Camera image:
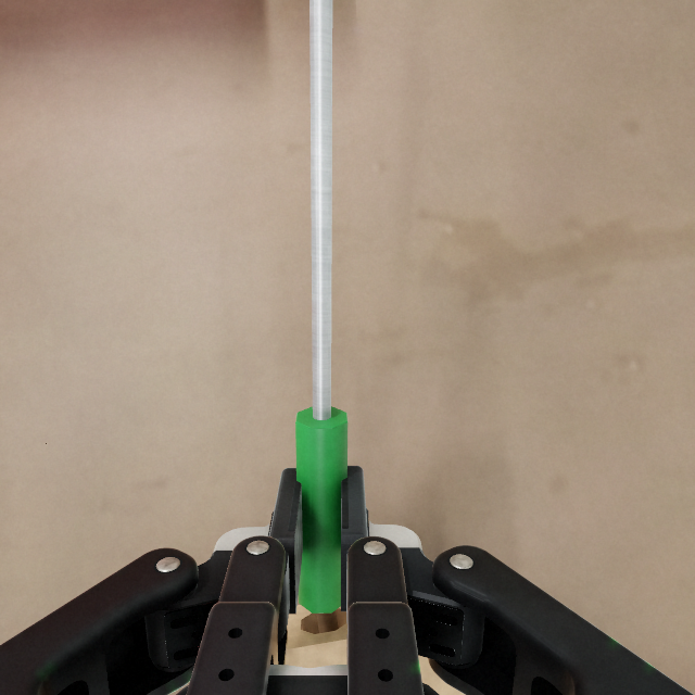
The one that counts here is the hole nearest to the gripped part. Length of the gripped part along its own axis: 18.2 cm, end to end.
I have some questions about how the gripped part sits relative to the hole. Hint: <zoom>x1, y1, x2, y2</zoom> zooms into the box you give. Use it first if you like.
<zoom>210, 395, 510, 695</zoom>
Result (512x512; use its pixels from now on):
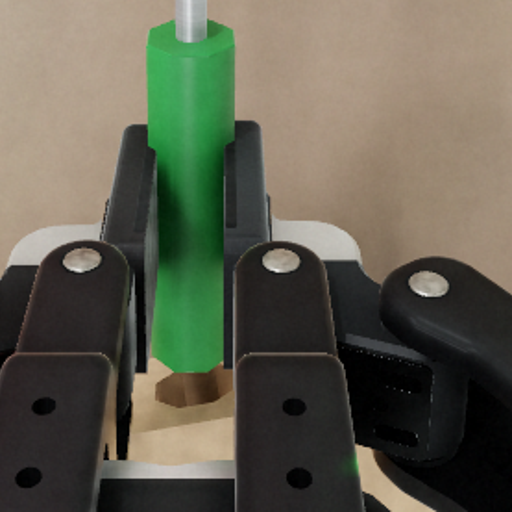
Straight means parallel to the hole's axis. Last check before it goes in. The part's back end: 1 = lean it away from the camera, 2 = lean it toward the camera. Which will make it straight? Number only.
1
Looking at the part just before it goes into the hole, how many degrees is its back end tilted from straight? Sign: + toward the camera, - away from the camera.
+18°
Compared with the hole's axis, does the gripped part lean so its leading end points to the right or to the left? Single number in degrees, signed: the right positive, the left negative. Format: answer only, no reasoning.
-7
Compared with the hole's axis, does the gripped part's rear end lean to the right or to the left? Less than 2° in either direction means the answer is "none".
Right
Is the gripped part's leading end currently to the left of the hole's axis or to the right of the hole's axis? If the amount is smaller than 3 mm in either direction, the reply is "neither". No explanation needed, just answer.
neither
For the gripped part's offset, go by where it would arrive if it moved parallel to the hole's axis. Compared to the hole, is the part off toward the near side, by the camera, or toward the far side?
Toward the near side, 4.0 mm.
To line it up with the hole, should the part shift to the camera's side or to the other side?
the other side
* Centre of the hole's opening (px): (196, 384)
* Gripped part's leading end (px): (191, 345)
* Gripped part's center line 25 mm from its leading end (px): (191, 224)
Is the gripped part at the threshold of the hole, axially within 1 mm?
No
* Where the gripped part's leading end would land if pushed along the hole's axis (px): (199, 394)
